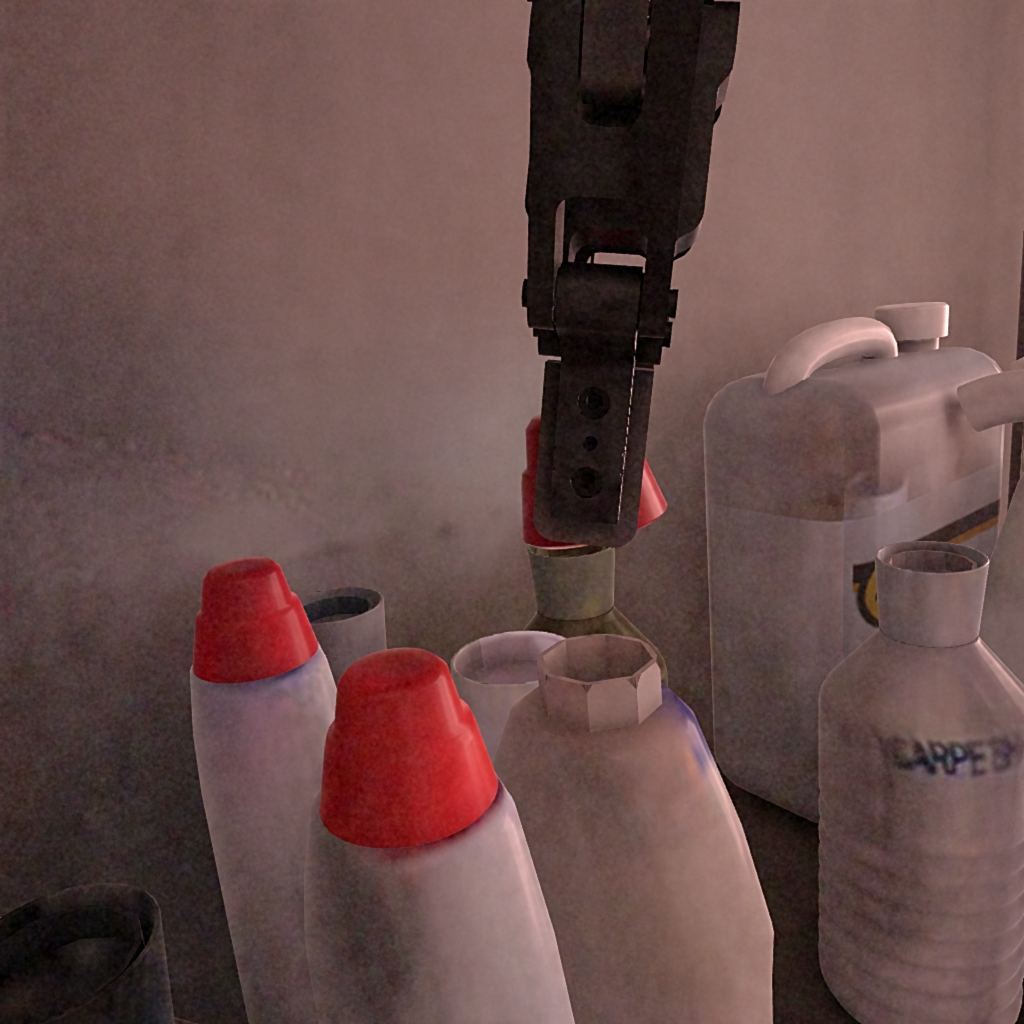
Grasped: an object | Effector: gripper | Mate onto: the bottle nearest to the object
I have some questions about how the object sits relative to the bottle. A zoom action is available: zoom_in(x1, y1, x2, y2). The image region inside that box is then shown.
zoom_in(490, 420, 790, 720)
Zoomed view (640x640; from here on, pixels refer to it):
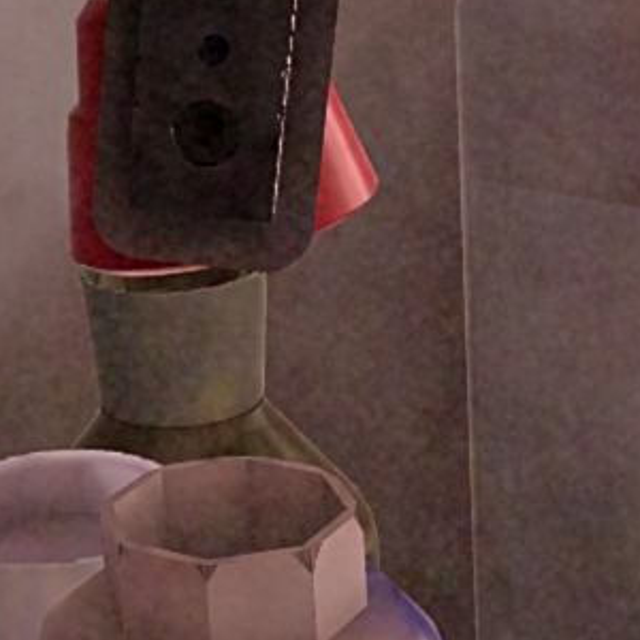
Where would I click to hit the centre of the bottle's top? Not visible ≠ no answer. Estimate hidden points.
(228, 506)
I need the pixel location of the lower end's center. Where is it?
(224, 222)
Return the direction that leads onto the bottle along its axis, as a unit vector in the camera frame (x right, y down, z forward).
[0.09, 0.96, 0.26]
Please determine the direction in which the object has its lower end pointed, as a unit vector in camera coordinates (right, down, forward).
[0.25, 0.94, 0.22]
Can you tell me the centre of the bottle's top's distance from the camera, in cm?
20.7 cm
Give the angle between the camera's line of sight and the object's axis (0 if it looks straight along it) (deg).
75°
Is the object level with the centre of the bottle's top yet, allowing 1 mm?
No
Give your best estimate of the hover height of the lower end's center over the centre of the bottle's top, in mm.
28 mm
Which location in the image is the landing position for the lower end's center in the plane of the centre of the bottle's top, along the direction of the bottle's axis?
(240, 456)
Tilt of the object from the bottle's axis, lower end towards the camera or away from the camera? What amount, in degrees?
Towards, 1°
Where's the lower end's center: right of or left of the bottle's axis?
Right
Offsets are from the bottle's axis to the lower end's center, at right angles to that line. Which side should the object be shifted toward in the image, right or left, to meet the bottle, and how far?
Left, 2 mm
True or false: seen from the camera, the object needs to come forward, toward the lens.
True
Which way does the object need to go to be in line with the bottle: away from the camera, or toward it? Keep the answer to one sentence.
It needs to go toward the camera.
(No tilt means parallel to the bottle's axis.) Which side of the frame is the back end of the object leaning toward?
Left
